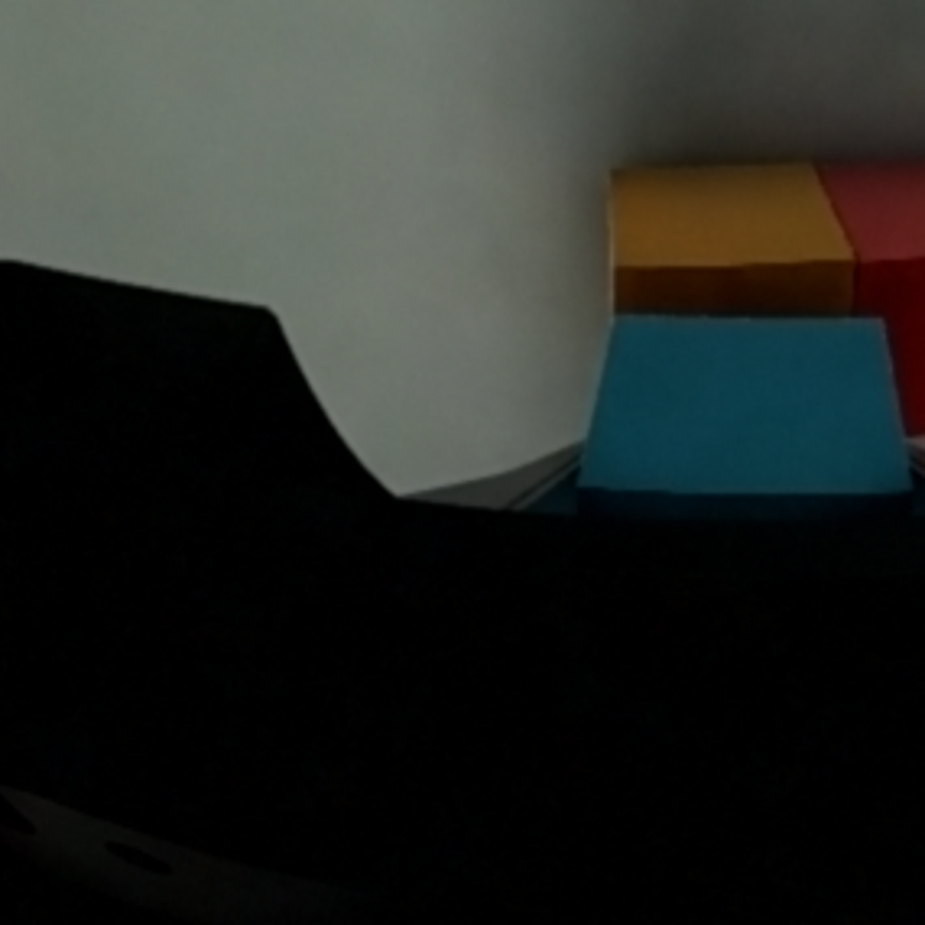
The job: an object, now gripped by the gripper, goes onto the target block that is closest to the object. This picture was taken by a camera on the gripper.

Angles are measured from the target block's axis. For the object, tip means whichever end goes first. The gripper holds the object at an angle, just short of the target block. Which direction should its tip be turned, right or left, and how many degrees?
Left, 8 degrees

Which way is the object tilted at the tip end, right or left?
Right
